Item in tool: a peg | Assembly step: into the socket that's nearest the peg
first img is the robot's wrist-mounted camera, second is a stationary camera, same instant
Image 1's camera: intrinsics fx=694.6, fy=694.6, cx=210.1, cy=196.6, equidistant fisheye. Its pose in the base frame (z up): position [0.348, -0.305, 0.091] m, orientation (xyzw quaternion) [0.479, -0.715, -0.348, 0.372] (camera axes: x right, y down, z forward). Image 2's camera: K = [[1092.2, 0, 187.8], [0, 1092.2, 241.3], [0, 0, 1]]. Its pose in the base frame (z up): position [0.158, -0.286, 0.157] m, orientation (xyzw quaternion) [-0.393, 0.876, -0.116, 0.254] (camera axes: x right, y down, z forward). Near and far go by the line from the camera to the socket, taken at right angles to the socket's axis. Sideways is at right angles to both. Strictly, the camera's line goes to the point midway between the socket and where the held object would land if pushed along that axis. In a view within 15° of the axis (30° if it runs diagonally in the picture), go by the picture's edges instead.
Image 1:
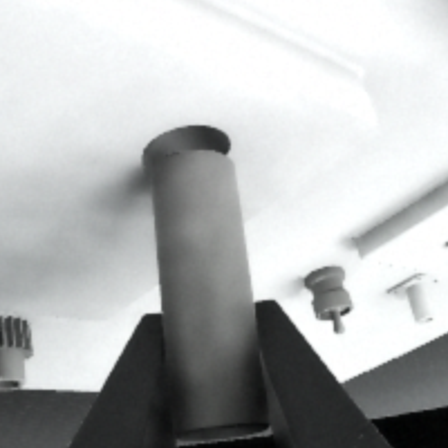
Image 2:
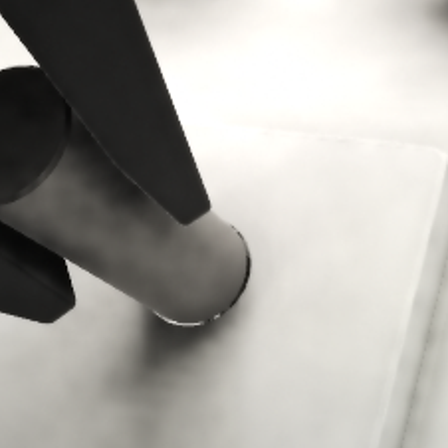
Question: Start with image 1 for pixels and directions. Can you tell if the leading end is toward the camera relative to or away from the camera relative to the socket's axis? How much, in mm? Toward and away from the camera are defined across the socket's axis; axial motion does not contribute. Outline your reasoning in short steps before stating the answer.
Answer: Image 1: leading end at (192, 169), socket at (186, 152)
Image 2: leading end at (195, 270), socket at (194, 270)
Let g be the gap along the axis, d the offset away from image 1's camera, and s the offset to the right in image 1
s ≈ 0.5 mm
In image 1 it looks 3.4 mm out along the axis: 0.84 g + 0.54 d = 3.4
In image 2 it looks 0.0 mm out along the axis: 0.52 g - 0.84 d - 0.17 s = 0.0
Solving: g = 2.9 mm, d = 1.7 mm
Final answer: away, 1.7 mm

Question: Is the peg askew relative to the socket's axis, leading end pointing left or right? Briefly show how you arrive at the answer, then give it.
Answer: Leading end at (192, 169)
30 mm back along its center line: (209, 323)
If it were straight, that would be at (225, 317)
The difference has a component of 17.0 px left
At about 5.87 px/mm, that's 17.0 / 5.87 = 2.9 mm
Its tail end leans asin(2.9 / 30) = 6° that way, so its leading end points right
Final answer: right

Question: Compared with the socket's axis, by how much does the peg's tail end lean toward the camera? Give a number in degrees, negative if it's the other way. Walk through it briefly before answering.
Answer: Leading end at (192, 169)
30 mm back along its center line: (209, 323)
If it were straight, that would be at (225, 317)
The difference has a component of 2.6 px away from the camera
At about 1.87 px/mm, that's 2.6 / 1.87 = 1.4 mm
Its tail end leans asin(1.4 / 30) = 3° that way, so its leading end points toward the camera
Final answer: -3

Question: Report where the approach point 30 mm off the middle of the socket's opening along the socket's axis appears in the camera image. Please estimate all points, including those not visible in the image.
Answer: (219, 299)

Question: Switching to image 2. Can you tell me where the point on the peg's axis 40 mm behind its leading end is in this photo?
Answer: (49, 165)

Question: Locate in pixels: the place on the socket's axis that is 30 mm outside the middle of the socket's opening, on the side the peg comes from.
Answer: (109, 177)

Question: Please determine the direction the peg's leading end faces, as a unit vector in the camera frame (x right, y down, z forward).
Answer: [0.41, 0.31, 0.86]

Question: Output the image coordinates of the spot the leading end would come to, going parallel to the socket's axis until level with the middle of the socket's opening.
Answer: (202, 277)

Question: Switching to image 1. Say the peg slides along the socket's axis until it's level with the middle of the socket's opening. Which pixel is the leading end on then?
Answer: (189, 156)
